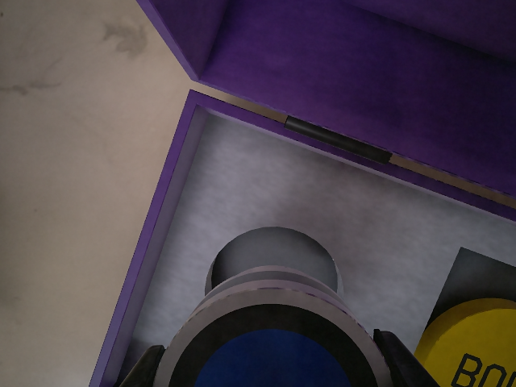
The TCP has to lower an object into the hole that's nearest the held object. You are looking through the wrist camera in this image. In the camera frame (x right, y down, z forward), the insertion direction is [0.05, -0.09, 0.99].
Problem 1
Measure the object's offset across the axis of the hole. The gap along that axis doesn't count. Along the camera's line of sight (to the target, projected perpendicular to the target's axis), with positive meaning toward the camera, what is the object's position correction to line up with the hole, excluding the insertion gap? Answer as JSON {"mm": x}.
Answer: {"mm": 4.5}
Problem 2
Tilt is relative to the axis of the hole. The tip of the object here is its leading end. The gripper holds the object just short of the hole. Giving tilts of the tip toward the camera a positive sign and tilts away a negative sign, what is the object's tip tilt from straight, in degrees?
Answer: -7°
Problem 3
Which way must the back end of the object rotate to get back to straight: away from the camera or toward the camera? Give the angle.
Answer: Away from the camera, 7°
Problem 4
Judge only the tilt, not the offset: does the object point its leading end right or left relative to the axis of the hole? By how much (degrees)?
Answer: left, 1°
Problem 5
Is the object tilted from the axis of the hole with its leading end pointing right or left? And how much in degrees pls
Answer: left, 1°
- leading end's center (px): (272, 337)
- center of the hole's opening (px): (273, 295)
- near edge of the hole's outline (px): (275, 226)
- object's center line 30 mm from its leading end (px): (272, 378)
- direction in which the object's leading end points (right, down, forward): [0.04, 0.03, 1.00]
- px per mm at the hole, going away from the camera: 2.3
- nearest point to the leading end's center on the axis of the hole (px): (272, 324)
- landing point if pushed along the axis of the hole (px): (273, 305)
